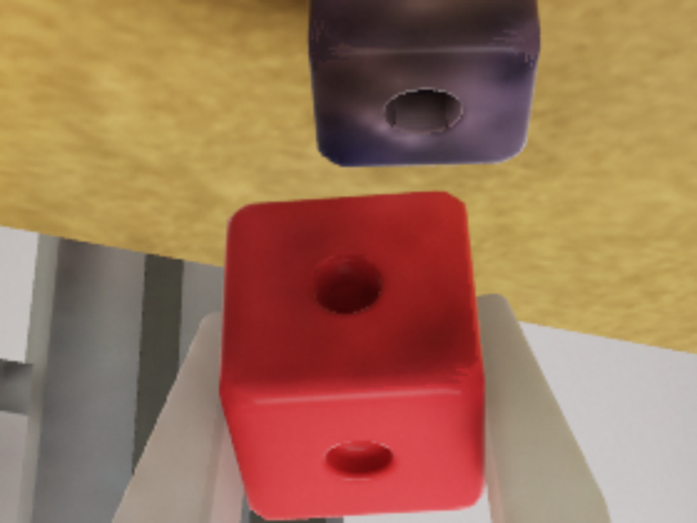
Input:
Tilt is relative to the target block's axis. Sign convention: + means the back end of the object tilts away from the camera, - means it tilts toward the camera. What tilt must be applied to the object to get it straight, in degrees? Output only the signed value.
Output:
+10
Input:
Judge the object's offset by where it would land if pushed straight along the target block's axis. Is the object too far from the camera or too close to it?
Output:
Too far from the camera, by 1.5 mm.
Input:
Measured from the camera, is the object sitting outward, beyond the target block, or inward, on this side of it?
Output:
Outward
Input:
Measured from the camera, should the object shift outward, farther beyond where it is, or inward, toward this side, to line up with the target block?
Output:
Inward
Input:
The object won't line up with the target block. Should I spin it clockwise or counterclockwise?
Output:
Spin it 2° clockwise.
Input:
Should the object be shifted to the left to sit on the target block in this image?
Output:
No
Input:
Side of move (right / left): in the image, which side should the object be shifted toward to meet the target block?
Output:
Right
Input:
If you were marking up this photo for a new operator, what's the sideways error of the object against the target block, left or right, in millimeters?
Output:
Left, 11.4 mm
